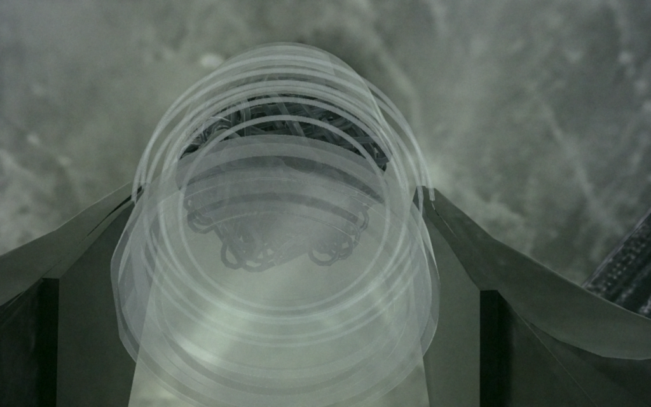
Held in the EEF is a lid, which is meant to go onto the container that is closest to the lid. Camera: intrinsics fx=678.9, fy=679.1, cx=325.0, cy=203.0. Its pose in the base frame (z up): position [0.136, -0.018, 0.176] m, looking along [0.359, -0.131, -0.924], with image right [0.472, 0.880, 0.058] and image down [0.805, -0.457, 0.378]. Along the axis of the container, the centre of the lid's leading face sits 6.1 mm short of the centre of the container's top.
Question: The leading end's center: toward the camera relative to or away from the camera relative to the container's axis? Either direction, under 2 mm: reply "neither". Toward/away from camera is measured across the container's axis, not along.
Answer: away

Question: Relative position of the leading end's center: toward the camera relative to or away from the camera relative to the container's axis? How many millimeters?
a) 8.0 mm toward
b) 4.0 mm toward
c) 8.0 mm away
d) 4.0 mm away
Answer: c

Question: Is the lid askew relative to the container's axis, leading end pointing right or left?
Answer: right

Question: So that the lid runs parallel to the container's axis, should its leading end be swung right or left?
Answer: left

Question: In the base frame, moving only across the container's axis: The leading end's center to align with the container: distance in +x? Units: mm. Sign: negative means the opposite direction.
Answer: -6.4

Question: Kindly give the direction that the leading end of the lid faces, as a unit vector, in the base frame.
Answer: [-0.12, 0.13, -0.98]

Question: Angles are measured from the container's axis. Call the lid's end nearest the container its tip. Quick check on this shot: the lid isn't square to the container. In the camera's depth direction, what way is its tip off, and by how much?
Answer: Toward the camera, 10°

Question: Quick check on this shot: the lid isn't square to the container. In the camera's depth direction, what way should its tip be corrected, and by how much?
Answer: Away from the camera, 10°

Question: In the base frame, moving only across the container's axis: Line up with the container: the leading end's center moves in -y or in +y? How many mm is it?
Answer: 5.0 mm +y

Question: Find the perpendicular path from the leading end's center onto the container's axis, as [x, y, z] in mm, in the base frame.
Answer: [-6.4, 5.0, 0.0]

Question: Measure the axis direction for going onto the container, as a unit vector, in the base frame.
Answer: [0.00, 0.00, -1.00]
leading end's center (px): (278, 271)
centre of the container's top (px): (284, 220)
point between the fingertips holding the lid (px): (282, 179)
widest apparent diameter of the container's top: 250 px
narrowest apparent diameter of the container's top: 227 px
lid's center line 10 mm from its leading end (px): (275, 305)
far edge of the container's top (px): (284, 327)
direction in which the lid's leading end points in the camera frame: [0.00, -0.53, 0.85]
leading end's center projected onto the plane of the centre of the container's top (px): (278, 257)
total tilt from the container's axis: 10 deg
